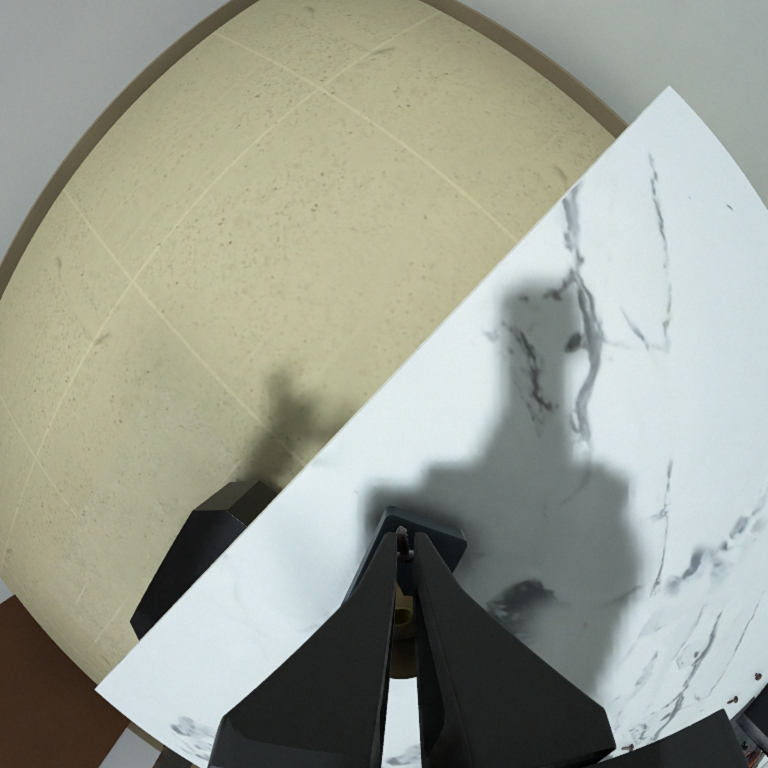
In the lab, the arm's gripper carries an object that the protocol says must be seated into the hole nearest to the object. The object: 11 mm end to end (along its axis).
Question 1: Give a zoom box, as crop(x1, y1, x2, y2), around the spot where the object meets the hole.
crop(350, 490, 510, 650)
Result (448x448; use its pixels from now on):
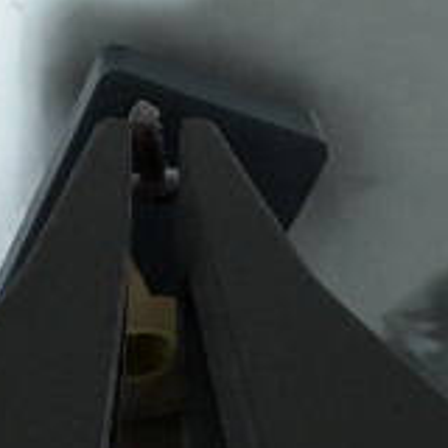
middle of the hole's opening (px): x=135, y=353
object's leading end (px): x=156, y=199
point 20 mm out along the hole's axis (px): x=112, y=203
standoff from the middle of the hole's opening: 17.3 mm
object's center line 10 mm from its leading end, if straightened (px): x=145, y=116
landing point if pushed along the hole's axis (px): x=173, y=326
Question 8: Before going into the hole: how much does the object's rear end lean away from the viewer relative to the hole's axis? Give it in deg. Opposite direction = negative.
6
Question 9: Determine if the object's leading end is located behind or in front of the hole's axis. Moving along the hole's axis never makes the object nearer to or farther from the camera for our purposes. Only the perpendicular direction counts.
behind
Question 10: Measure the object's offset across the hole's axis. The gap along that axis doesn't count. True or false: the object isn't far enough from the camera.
False
